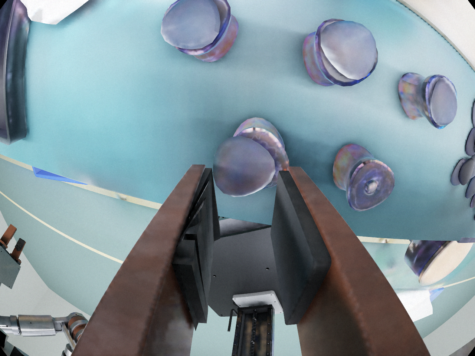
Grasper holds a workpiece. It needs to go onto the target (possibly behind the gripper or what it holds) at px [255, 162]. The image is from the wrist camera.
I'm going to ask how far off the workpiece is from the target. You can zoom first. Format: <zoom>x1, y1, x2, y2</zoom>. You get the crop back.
<zoom>180, 50, 350, 220</zoom>
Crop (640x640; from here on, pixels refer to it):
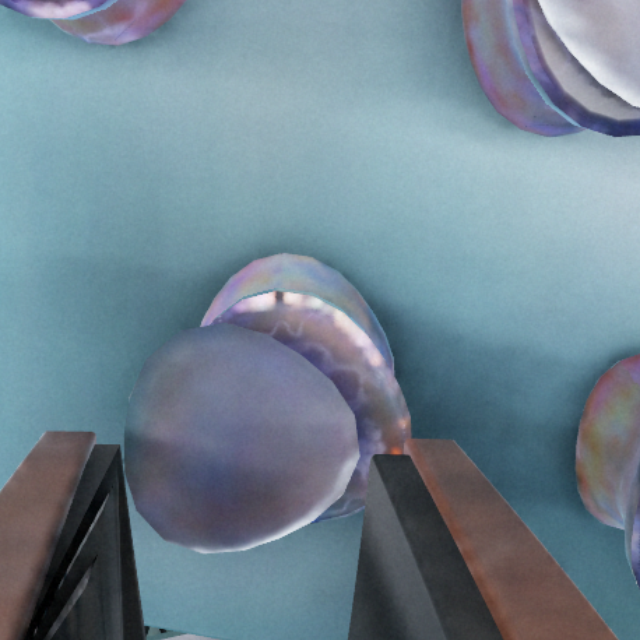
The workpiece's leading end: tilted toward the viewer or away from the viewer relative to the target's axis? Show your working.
If it were straight, the workpiece would be seen about 24° from end-on
It's seen about 17° from end-on
Its rear end leans 24 - 17 = 7° toward the viewer, so its leading end points away from the viewer
Final answer: away
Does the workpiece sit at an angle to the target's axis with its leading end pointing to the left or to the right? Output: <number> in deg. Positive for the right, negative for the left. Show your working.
Leading end at (234, 441)
10 mm back along its center line: (237, 481)
If it were straight, that would be at (222, 495)
The difference has a component of 12.9 px to the right
At about 13.75 px/mm, that's 12.9 / 13.75 = 0.9 mm
Its rear end leans asin(0.9 / 10) = 5° that way, so its leading end points to the left
Final answer: -5
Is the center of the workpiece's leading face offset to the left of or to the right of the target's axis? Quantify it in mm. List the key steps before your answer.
Leading end at (234, 441), target at (285, 424)
Gap along the axis ≈ 4.9 mm
Pushed straight on, it lands at (239, 420)
Its miss has a component of 45.4 px to the left
Scale that way ≈ 11.02 px/mm
Offset = 45.4 / 11.02 = 4.1 mm
Final answer: left, 4.1 mm
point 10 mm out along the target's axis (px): (281, 472)
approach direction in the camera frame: [0.11, -0.44, 0.89]
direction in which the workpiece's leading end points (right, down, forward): [0.00, -0.33, 0.94]
